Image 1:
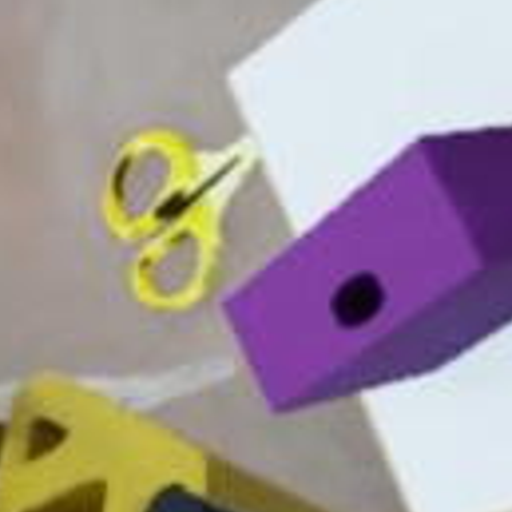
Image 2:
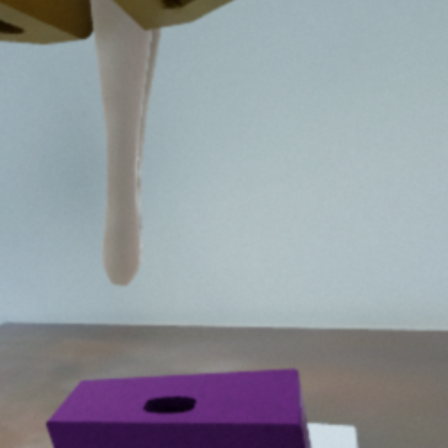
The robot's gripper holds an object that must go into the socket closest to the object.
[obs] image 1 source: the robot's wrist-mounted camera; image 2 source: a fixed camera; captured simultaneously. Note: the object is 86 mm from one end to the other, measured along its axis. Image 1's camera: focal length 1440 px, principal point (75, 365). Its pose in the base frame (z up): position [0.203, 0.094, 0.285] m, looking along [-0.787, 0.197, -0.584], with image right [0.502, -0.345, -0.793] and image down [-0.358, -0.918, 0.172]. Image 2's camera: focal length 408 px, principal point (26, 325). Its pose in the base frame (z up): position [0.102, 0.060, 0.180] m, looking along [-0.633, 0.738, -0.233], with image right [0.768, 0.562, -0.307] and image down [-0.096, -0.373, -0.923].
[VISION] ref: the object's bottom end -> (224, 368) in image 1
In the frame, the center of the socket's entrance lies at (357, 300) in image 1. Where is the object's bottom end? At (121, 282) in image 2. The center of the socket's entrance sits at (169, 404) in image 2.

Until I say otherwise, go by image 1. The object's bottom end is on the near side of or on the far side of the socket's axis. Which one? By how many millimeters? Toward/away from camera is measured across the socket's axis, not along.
0.4 mm to the near side
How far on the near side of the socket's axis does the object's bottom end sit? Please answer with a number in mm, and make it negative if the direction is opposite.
0.4
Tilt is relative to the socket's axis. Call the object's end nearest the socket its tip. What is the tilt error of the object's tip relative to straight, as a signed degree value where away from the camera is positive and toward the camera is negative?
+20°
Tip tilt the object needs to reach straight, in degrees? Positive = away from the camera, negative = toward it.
-20°
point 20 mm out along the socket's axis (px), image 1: (250, 323)
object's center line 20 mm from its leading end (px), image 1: (143, 393)
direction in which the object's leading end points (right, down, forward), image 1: [0.54, -0.14, 0.83]
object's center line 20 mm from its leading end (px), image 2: (124, 155)
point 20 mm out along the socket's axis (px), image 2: (143, 306)
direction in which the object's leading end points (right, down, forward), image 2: [0.09, 0.86, 0.50]
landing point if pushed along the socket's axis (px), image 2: (157, 418)
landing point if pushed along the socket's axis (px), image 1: (367, 334)
